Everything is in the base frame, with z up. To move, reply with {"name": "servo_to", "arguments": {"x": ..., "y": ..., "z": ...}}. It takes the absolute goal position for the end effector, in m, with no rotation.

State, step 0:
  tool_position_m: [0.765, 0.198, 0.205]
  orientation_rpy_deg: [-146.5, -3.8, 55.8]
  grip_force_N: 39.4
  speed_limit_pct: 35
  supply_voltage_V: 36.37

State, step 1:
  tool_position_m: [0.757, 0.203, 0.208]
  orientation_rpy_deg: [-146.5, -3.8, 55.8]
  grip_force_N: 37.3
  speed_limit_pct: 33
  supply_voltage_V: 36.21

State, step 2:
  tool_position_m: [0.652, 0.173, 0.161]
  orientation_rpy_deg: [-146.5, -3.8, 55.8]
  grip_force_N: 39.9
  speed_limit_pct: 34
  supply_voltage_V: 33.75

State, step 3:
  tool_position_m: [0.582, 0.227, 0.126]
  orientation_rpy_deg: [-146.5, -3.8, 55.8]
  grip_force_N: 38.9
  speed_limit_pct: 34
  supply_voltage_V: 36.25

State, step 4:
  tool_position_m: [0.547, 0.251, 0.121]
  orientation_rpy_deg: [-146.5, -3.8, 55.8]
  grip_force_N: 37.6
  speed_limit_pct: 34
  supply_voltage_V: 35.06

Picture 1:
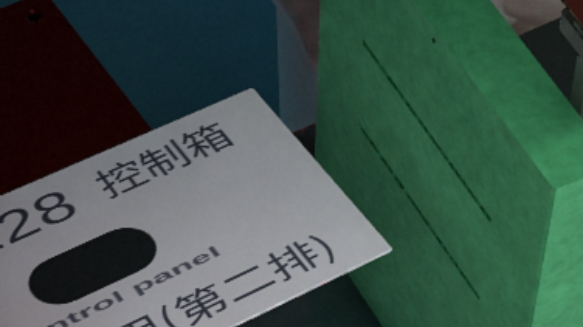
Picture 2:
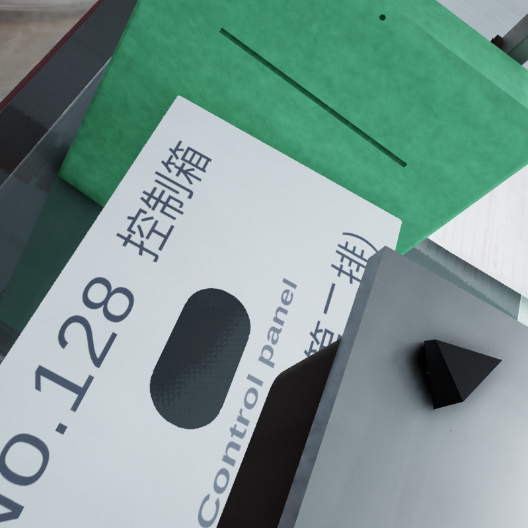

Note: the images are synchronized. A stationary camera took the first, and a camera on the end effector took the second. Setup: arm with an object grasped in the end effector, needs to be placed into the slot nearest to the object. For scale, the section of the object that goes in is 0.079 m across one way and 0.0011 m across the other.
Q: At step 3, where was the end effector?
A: [0.582, 0.227, 0.126]
